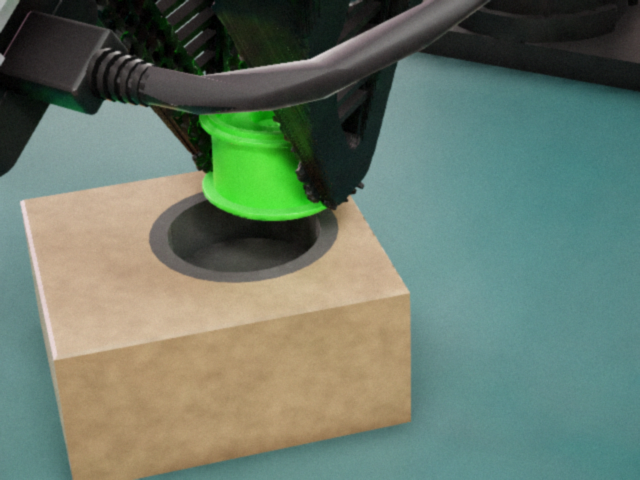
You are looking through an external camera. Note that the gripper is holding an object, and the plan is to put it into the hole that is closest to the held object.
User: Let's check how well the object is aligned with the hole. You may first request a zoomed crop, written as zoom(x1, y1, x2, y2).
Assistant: zoom(90, 30, 420, 360)
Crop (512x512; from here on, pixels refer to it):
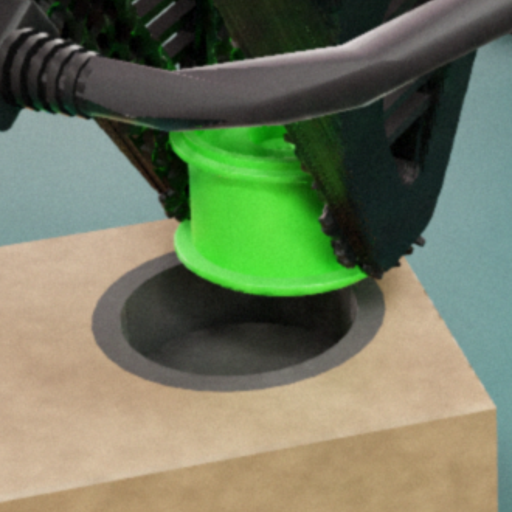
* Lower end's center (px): [287, 249]
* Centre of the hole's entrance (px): [238, 311]
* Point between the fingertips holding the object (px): [301, 225]
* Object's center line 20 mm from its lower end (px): [284, 129]
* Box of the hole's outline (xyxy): [119, 252, 356, 375]
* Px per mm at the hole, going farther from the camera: 3.4
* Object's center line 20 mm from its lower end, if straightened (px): [280, 132]
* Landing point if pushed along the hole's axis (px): [289, 283]
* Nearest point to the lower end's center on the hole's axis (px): [236, 276]

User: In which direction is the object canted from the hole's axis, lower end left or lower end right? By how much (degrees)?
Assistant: Left, 2°

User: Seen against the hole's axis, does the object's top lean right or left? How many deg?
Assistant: Right, 2°

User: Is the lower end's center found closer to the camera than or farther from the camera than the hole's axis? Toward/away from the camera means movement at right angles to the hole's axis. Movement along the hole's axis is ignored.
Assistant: Farther

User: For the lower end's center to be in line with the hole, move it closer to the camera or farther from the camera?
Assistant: Closer

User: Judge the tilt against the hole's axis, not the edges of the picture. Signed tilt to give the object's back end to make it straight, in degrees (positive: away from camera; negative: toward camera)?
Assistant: -3°

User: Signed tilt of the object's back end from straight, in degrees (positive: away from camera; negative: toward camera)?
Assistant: +3°

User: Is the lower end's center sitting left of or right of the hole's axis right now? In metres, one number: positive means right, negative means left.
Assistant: 0.0080
